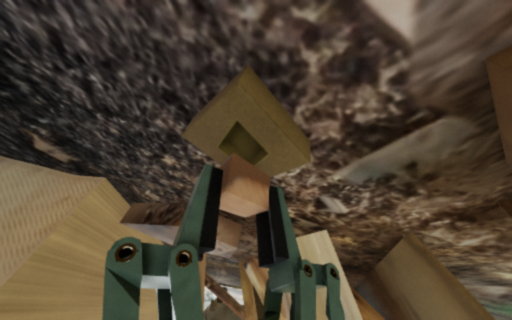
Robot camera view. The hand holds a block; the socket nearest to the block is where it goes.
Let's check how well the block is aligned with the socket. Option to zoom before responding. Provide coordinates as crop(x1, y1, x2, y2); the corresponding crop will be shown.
crop(160, 80, 310, 230)
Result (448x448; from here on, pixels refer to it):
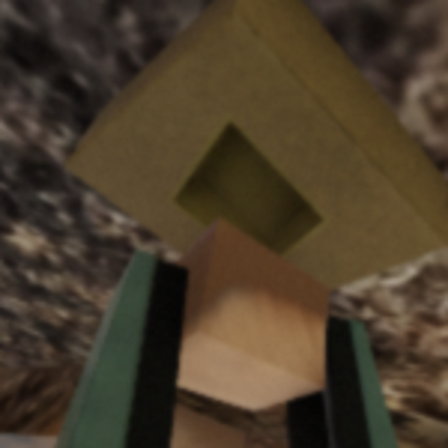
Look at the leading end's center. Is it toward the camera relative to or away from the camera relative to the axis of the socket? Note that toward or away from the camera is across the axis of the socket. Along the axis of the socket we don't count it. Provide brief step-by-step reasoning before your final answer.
Leading end at [245, 280], socket at [248, 207]
Gap along the axis ≈ 29.2 mm
Pushed straight in, it lands at [268, 202]
Its miss has a component of 10.0 px toward the camera
Scale that way ≈ 2.31 px/mm
Offset = 10.0 / 2.31 = 4.3 mm
So: toward
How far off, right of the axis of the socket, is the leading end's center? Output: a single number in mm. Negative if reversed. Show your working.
Leading end at [245, 280], socket at [248, 207]
Gap along the axis ≈ 29.2 mm
Pushed straight in, it lands at [268, 202]
Its miss has a component of 17.8 px right
Scale that way ≈ 3.35 px/mm
Offset = 17.8 / 3.35 = 5.3 mm
So: 5.3
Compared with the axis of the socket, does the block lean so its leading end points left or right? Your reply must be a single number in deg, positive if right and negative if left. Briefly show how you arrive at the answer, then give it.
Leading end at [245, 280]
20 mm back along its center line: [235, 354]
If it were straight, that would be at [226, 348]
The difference has a component of 10.6 px right
At about 4.24 px/mm, that's 10.6 / 4.24 = 2.5 mm
Its tail end leans asin(2.5 / 20) = 7° that way, so its leading end points left
So: -7
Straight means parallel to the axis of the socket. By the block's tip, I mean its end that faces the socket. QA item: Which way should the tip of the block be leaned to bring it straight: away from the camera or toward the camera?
The tip should be leaned 8° away from the camera.
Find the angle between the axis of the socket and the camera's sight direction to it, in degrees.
47°
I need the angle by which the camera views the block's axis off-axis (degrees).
63°
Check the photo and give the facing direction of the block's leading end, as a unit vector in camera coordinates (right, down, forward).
[0.09, -0.84, 0.53]
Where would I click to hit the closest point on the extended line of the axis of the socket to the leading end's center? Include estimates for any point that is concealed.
[223, 283]
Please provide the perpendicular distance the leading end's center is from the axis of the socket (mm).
6.8 mm
